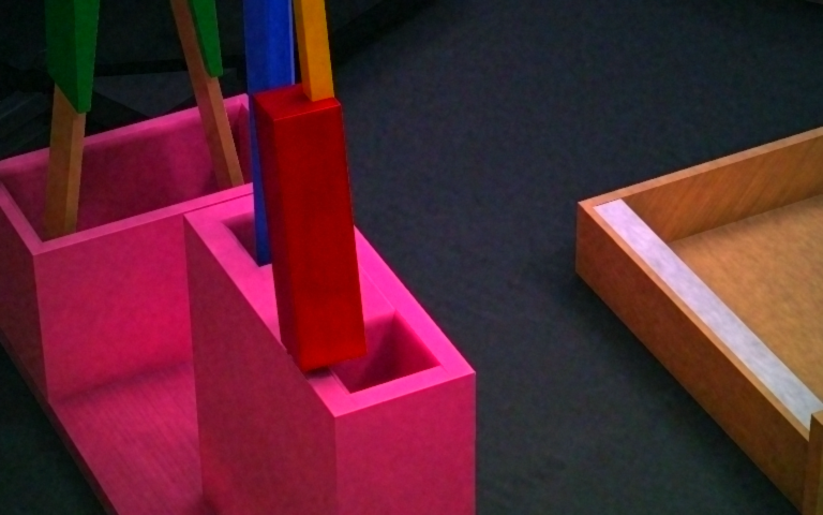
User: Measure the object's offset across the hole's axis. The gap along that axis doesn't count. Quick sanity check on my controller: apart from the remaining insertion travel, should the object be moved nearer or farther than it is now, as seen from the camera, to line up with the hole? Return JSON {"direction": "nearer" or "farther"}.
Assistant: {"direction": "farther"}
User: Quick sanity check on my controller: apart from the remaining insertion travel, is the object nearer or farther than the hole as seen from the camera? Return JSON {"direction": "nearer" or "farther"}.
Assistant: {"direction": "nearer"}
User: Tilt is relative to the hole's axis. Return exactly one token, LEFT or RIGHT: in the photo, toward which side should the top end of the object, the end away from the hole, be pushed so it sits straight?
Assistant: RIGHT
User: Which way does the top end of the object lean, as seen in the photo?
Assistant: Left
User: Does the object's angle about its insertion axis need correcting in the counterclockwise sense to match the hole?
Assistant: Yes.
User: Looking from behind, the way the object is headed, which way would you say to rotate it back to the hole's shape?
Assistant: Counterclockwise.
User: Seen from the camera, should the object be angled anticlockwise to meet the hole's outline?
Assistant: Yes
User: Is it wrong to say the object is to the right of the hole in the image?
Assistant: Yes
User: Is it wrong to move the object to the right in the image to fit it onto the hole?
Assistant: No
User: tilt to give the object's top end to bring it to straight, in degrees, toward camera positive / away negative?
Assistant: +9°
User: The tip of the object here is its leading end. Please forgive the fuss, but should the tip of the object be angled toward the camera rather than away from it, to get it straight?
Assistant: No
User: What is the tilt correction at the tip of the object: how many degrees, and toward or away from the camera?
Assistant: 9° away from the camera
